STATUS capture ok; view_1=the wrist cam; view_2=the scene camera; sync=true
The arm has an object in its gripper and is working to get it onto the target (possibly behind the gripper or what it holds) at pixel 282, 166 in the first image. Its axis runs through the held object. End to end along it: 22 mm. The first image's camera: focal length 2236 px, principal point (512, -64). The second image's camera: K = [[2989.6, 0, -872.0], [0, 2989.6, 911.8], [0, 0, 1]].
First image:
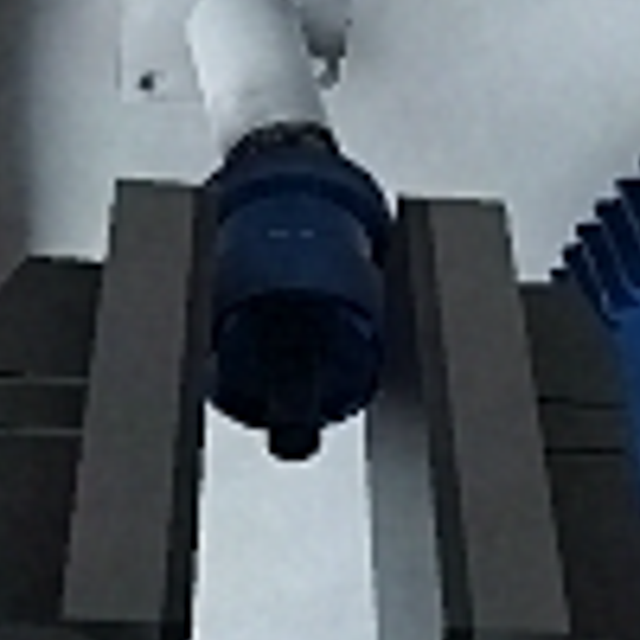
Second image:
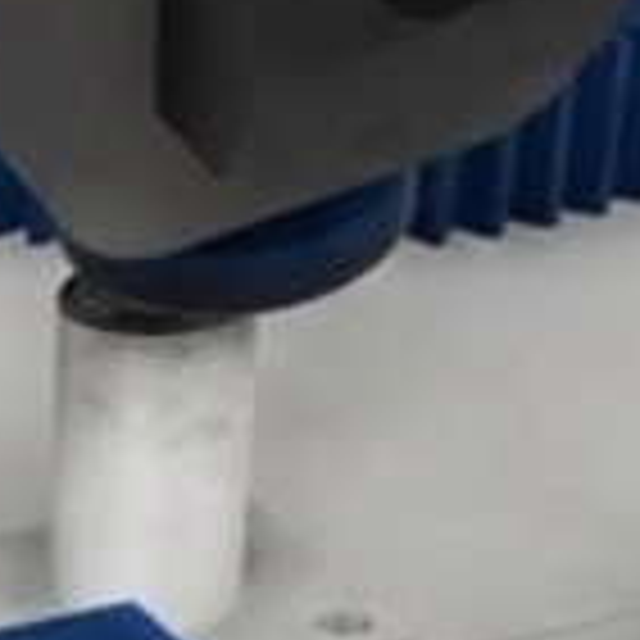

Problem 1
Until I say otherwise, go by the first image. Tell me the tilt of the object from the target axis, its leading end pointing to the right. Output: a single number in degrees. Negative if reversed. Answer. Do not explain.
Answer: +9
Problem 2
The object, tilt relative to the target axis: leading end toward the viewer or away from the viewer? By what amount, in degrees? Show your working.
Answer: If it were straight, the object would be seen about 52° from end-on
It's seen about 41° from end-on
Its back end leans 52 - 41 = 11° toward the viewer, so its leading end points away from the viewer
Final answer: away, 11 deg
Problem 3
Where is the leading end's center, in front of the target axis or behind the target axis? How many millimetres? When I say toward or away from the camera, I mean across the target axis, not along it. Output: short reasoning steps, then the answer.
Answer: The first image: leading end at (289, 219), target at (282, 166)
The second image: leading end at (230, 220), target at (158, 285)
Let g be the gap along the axis, d the offset away from the first image's camera, and s the offset to the right in the first image
s ≈ -0.6 mm
In the first image it looks 3.8 mm out along the axis: 0.78 g + 0.63 d = 3.8
In the second image it looks 2.8 mm across the axis (right is positive): 0.71 d - 0.7 s = 2.8
Solving: g = 2.2 mm, d = 3.4 mm
Final answer: behind, 3.4 mm
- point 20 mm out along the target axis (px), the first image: (347, 395)
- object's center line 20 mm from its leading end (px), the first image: (293, 424)
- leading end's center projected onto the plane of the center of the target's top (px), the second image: (227, 266)
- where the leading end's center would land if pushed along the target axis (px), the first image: (283, 197)
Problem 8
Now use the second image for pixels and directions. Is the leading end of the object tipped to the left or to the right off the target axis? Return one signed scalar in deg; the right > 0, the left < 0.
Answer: +2
